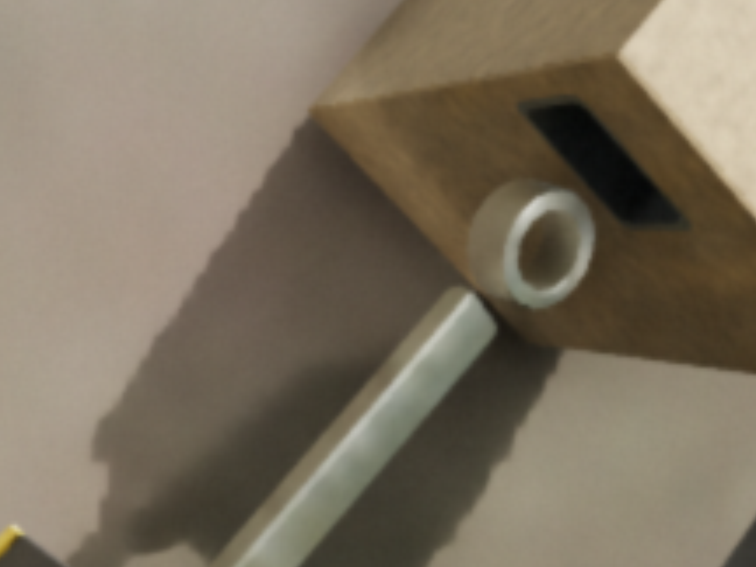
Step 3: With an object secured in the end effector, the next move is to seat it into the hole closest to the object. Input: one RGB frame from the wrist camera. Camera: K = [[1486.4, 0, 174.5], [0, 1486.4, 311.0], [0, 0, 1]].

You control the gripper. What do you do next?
Twist the object 18° counterclockwise, as seen from its rear end. Then push it straight in.
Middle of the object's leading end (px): (569, 198)
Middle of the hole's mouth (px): (602, 165)
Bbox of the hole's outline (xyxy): [521, 101, 686, 222]
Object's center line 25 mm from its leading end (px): (438, 351)
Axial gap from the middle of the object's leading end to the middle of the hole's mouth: 6 mm
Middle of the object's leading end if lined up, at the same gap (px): (573, 200)
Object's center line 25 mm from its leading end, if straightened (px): (442, 353)
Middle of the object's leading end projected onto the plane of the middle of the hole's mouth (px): (598, 163)
